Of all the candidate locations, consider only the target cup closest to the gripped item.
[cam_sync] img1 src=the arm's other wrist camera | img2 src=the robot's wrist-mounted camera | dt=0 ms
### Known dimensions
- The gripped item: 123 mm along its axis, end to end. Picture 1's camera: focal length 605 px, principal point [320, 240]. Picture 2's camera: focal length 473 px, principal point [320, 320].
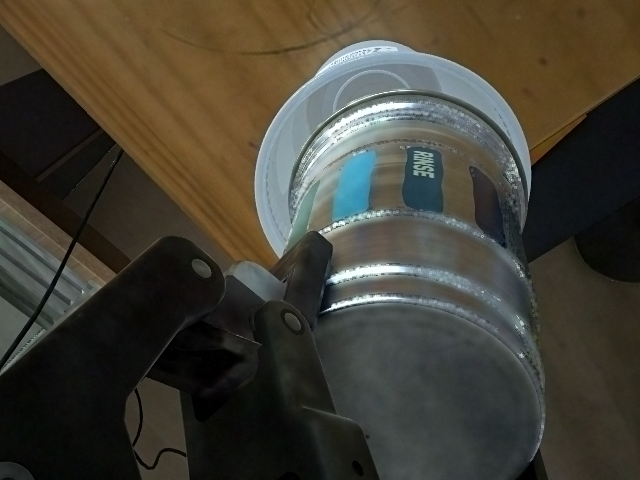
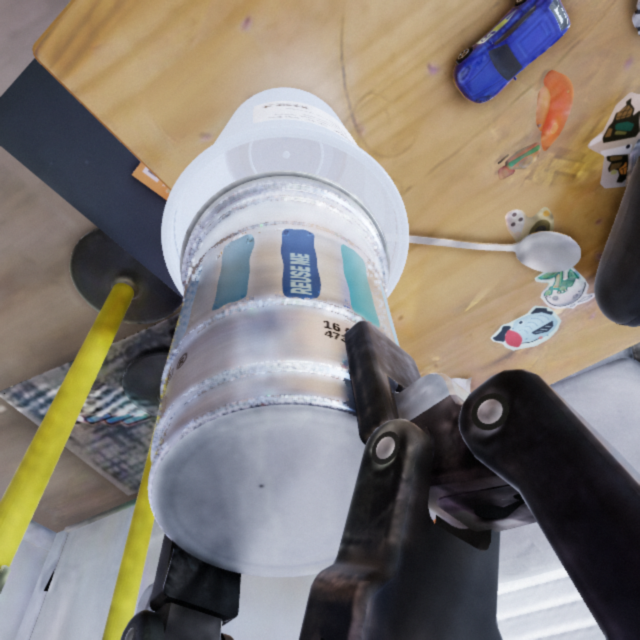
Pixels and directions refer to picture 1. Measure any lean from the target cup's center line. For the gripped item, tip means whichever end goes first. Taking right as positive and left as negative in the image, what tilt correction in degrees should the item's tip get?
-6°

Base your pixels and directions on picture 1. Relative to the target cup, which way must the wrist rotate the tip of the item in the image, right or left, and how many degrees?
Left, 6 degrees

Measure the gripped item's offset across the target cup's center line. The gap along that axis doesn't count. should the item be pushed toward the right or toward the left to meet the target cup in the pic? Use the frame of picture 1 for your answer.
toward the left

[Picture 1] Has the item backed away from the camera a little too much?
Yes

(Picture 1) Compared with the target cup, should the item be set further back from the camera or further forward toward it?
Further forward
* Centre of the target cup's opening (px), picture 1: [391, 194]
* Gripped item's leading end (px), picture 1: [404, 206]
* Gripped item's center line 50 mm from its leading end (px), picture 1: [402, 266]
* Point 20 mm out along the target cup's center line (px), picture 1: [395, 213]
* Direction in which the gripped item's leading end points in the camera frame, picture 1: [0.14, -0.45, 0.88]
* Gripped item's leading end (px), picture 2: [286, 274]
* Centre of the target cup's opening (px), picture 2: [287, 253]
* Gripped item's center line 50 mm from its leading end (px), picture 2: [286, 335]
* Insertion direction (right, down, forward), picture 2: [-0.06, -0.62, 0.78]
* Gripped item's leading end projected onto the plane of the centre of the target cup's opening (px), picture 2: [286, 261]
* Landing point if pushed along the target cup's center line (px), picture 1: [401, 195]
